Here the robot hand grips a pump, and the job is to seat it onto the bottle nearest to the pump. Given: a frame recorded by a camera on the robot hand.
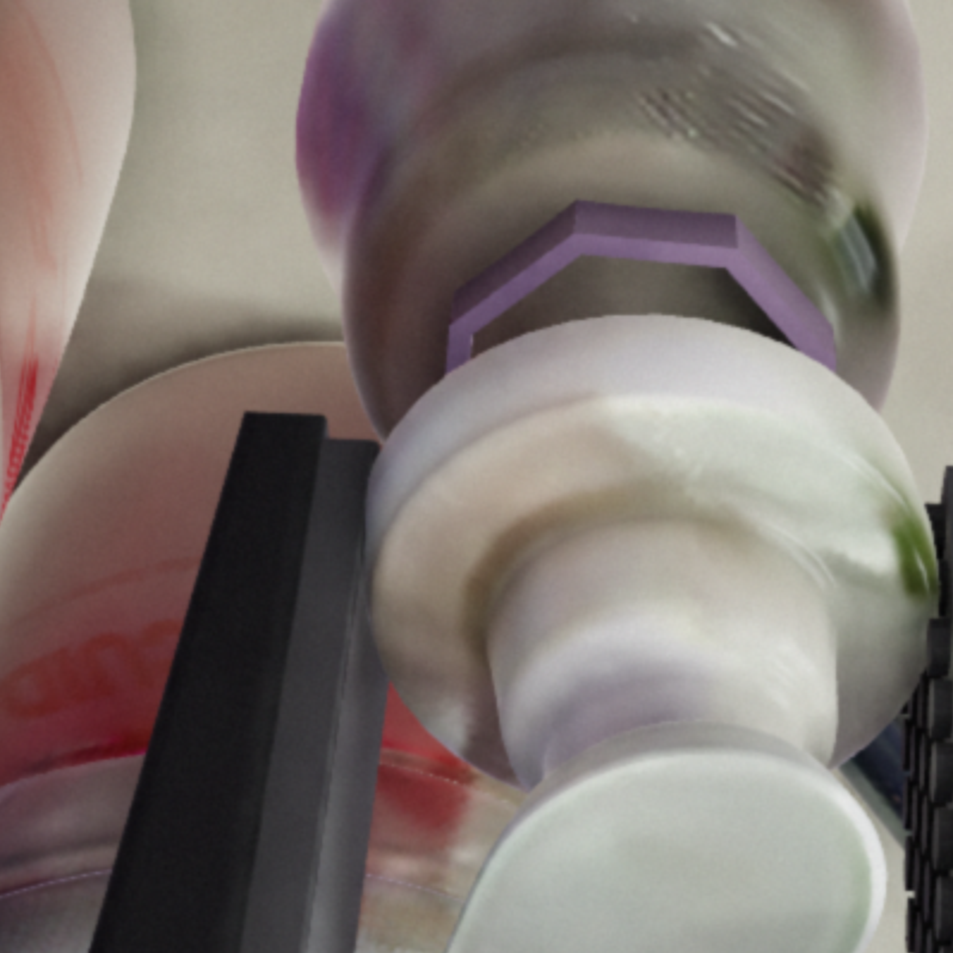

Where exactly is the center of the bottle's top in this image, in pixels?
[635, 413]
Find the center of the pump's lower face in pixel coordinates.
[642, 527]
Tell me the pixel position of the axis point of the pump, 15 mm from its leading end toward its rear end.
[646, 722]
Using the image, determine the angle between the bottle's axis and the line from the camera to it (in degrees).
28°
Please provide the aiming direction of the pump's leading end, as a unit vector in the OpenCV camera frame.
[-0.06, -0.60, 0.80]
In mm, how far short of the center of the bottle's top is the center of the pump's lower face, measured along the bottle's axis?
23.4 mm
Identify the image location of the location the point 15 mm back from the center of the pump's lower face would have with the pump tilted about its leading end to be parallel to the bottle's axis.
[646, 677]
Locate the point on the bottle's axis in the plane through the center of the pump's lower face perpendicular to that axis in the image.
[638, 610]
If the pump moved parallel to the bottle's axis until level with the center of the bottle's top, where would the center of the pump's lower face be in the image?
[639, 338]
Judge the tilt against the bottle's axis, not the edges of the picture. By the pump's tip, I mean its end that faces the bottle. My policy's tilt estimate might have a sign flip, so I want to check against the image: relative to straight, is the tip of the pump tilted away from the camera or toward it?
The tip is tilted toward the camera.
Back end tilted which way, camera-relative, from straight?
Away from the camera.
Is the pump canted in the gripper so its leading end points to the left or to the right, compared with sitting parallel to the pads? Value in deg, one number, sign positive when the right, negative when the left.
-3
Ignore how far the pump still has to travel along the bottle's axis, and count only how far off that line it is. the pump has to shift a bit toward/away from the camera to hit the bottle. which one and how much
away, 5.4 mm
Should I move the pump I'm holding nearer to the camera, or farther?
I should move it farther.
